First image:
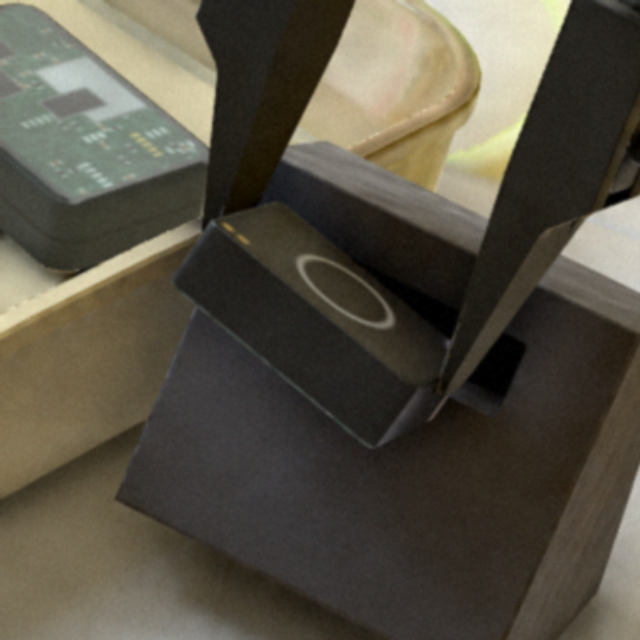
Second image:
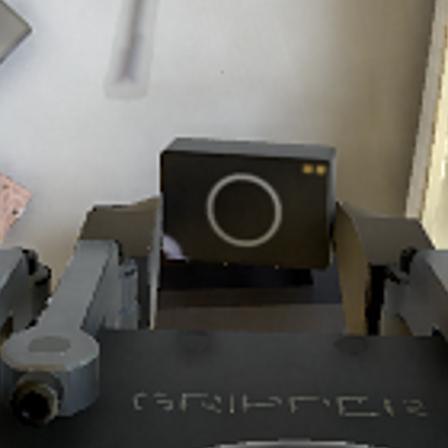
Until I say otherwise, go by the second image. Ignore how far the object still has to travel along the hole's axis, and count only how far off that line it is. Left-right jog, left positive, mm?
4.9 mm
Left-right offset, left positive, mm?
-4.9 mm
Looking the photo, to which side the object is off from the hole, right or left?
Right
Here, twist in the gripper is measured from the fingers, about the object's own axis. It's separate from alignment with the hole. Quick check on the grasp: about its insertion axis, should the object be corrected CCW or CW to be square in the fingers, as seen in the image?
CCW
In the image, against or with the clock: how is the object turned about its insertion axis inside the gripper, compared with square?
with the clock
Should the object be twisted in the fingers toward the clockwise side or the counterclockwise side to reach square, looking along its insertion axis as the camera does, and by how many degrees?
the counterclockwise side, 12.8 degrees
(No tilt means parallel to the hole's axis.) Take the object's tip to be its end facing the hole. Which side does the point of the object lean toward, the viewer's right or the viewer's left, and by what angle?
The viewer's left, 1.5°
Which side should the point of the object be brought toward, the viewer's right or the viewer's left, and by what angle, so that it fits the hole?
The viewer's right, 1.5°
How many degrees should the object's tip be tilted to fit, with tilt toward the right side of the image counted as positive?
1.5°
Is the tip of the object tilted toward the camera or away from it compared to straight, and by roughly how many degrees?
Toward the camera, 4.4°
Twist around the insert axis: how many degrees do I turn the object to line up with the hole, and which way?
13.1°, counterclockwise
